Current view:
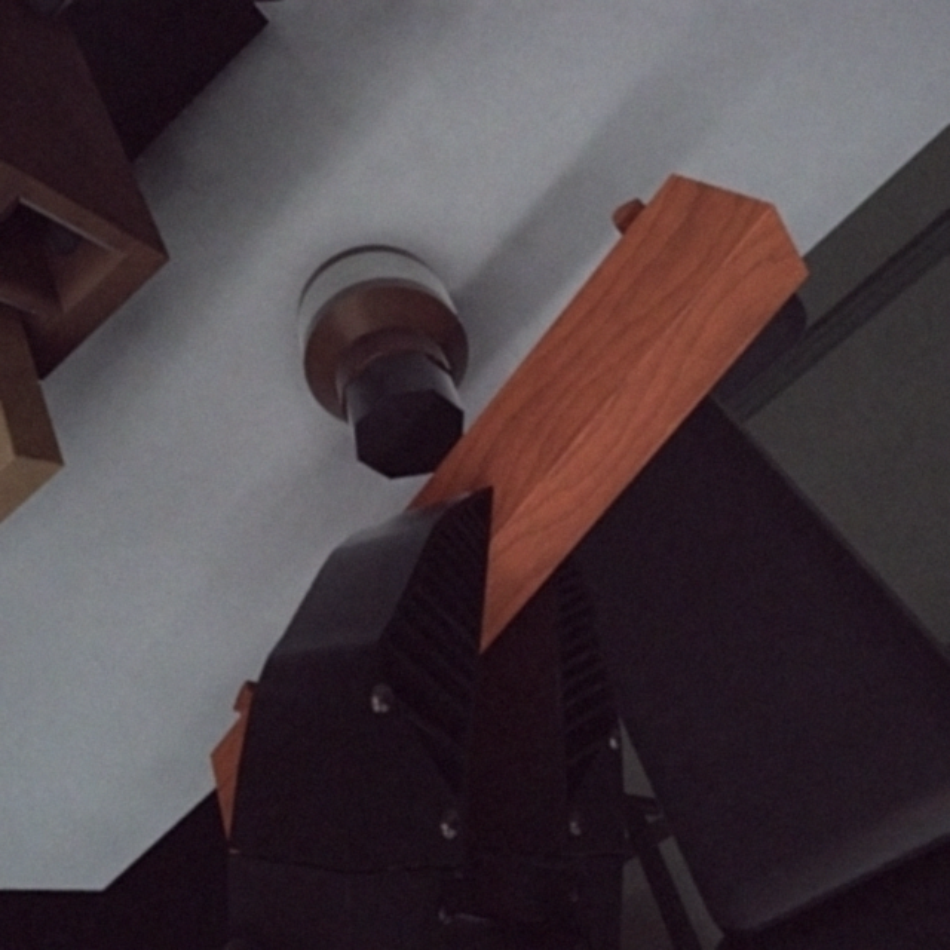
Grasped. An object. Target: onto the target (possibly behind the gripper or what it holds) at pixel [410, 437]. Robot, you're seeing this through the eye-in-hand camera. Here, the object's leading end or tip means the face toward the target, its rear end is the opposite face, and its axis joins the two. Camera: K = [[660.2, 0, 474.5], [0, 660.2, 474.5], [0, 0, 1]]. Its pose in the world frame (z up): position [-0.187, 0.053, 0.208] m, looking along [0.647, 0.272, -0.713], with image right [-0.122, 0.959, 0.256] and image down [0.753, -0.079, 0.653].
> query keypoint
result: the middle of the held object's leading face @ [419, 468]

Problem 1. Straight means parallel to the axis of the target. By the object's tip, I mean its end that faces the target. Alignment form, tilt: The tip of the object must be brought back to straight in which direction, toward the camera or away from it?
The tip must be brought back 3° toward the camera.
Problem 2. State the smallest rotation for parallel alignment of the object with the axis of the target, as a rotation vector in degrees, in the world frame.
[12, 7, 0]
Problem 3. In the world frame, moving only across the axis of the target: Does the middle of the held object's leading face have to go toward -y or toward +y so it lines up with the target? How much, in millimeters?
+y, 3 mm
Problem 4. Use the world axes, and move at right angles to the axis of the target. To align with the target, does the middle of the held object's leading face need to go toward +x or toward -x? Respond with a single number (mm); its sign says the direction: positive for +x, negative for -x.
+9
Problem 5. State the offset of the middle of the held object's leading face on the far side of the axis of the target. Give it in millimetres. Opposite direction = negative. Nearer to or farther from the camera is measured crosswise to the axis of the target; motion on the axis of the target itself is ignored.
-10
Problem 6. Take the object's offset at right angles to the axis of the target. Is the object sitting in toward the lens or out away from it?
in
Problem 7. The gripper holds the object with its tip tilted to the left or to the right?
The tip is tilted to the left.
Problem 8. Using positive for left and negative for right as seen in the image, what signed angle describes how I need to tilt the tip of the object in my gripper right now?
-13°
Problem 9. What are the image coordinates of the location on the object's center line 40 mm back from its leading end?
[502, 577]
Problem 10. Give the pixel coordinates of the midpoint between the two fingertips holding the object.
[472, 521]
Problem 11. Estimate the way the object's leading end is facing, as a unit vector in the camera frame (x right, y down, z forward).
[-0.46, -0.53, 0.71]
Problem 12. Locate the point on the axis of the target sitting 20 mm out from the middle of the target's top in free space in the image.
[425, 485]
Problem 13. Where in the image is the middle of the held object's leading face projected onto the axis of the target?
[428, 496]
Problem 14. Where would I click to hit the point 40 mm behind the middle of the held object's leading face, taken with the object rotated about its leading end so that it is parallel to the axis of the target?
[459, 602]
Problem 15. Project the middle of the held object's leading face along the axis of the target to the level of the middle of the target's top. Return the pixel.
[401, 409]
